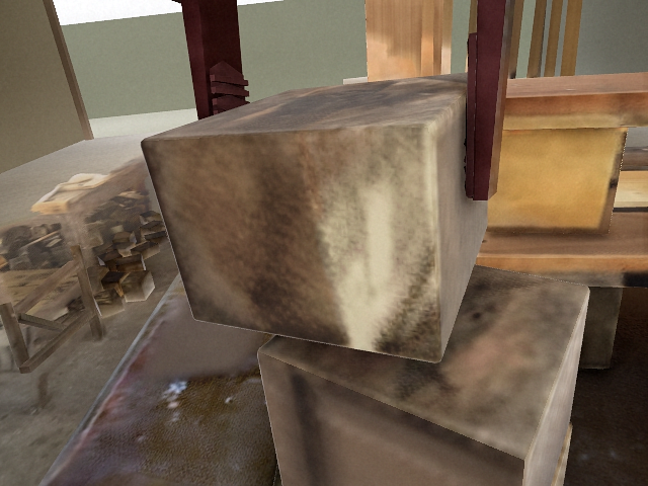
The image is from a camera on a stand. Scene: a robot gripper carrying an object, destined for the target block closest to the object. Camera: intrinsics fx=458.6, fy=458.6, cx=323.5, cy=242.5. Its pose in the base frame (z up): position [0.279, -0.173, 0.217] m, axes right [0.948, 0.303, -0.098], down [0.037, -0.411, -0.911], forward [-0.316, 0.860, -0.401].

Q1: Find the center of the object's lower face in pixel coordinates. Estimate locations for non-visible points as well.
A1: (354, 270)
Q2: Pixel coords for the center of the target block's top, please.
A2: (431, 315)
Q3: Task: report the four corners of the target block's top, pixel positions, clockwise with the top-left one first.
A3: (253, 349), (385, 245), (591, 284), (527, 461)
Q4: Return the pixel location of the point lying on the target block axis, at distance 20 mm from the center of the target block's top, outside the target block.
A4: (430, 261)
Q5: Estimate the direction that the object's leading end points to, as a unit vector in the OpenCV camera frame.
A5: [0.14, 0.90, 0.41]
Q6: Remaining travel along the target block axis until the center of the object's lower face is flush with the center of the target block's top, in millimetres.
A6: 7 mm
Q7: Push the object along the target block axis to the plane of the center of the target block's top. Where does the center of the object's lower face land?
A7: (356, 286)
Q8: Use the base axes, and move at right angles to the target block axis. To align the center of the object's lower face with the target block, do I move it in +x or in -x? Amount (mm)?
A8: 30 mm +x
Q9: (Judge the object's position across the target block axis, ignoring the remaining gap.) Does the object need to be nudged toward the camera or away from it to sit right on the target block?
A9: Toward it
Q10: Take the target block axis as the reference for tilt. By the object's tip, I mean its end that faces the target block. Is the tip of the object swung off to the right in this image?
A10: Yes.
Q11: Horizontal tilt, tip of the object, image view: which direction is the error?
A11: Right
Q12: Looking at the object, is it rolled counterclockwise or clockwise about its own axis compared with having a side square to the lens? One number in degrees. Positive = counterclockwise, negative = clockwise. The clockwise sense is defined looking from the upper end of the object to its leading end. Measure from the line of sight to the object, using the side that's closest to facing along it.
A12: -25
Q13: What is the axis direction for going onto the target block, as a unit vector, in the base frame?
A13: [0.00, 0.00, -1.00]
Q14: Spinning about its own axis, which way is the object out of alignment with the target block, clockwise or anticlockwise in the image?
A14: It's out anticlockwise.
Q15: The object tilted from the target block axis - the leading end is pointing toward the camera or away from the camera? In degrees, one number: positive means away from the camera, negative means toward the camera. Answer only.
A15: 1
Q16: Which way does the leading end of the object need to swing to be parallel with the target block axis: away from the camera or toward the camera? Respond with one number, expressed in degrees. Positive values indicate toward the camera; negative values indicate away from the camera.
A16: 1
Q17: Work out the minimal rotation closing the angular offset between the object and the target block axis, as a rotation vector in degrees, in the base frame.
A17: [-1, 2, 0]
